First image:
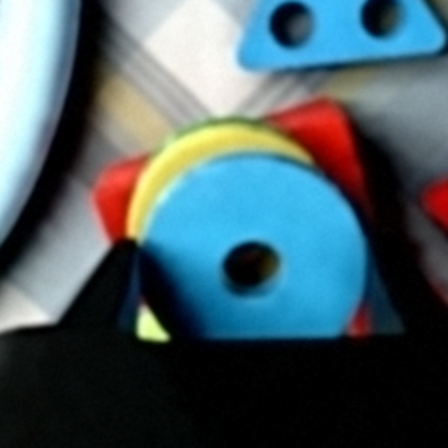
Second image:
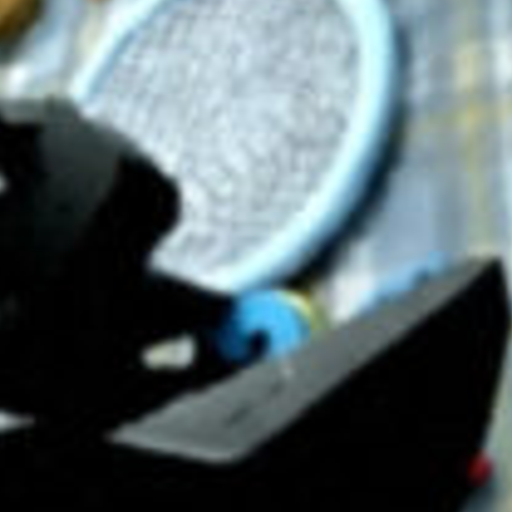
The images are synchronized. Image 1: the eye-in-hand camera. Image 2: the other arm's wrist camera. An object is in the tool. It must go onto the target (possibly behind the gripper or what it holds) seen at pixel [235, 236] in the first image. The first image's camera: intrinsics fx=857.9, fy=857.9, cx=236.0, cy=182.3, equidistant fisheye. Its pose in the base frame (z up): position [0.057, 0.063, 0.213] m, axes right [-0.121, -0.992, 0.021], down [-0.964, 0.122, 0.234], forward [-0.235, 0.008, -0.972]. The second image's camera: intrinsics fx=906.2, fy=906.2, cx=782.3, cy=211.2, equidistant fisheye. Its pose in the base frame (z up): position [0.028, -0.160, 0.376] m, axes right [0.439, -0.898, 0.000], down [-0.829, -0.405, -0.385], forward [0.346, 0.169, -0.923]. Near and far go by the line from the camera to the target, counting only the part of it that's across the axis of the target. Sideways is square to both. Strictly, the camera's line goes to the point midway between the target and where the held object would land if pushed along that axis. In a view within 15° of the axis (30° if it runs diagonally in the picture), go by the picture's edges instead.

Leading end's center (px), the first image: (252, 257)
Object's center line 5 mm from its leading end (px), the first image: (252, 265)
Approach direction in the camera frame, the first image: [-0.02, -0.23, 0.97]
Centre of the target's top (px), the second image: (274, 341)
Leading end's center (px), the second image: (268, 347)
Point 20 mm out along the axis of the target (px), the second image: (250, 328)
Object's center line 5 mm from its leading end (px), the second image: (262, 344)
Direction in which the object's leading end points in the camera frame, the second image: [0.02, 0.37, 0.93]
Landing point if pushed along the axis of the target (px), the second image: (275, 350)
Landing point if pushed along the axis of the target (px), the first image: (251, 248)
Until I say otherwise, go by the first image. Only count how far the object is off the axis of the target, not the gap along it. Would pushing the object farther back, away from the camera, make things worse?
Yes
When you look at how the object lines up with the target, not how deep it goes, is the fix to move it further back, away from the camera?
No
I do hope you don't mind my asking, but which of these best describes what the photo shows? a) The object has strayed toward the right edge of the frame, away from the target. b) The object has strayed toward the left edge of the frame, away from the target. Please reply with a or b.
a
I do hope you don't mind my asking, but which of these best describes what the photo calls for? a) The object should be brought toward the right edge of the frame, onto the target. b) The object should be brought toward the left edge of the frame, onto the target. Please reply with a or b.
b
